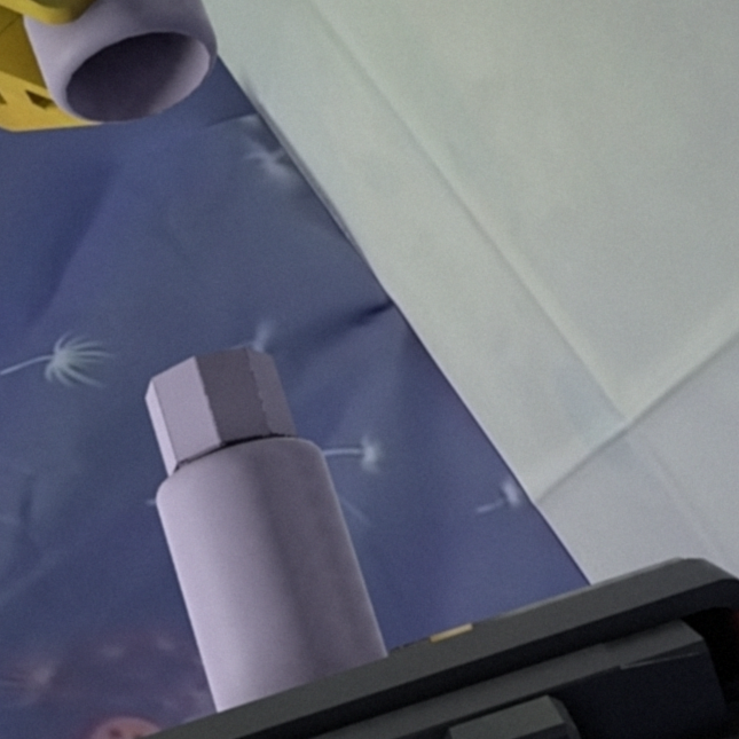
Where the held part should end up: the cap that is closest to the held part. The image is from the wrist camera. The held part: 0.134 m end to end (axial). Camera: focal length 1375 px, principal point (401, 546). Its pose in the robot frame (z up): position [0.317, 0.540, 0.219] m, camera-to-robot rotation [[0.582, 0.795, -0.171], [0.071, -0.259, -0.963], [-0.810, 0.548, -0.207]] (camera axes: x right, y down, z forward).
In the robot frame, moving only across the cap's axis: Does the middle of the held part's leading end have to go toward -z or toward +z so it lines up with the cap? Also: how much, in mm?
3.5 mm -z
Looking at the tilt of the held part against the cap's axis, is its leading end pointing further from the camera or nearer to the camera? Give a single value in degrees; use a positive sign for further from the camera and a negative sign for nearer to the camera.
1
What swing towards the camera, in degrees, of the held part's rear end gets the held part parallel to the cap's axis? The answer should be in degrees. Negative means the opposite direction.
-1
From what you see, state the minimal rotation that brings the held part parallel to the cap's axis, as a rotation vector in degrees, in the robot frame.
[0, 3, -1]
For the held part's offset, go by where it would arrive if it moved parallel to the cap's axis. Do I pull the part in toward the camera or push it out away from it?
Pull it in toward the camera, 11.5 mm.
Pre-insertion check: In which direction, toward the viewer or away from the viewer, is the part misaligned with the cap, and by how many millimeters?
Away from the viewer, 11.5 mm
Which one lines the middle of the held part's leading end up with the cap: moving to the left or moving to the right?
right
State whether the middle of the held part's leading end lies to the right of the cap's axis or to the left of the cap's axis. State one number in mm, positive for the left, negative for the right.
4.9
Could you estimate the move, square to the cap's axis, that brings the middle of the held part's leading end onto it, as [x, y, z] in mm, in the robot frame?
[1.6, 11.9, -3.5]
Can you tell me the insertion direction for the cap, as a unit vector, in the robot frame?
[-0.97, 0.06, -0.25]
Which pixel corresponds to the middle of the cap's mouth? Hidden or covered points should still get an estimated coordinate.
(138, 78)
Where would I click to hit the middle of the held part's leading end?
(208, 376)
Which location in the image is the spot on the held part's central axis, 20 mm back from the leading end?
(253, 523)
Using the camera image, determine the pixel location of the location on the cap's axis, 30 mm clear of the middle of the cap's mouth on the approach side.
(220, 296)
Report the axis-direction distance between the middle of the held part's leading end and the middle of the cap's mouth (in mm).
35.0
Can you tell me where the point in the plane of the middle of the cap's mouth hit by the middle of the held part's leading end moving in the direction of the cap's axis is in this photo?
(118, 135)
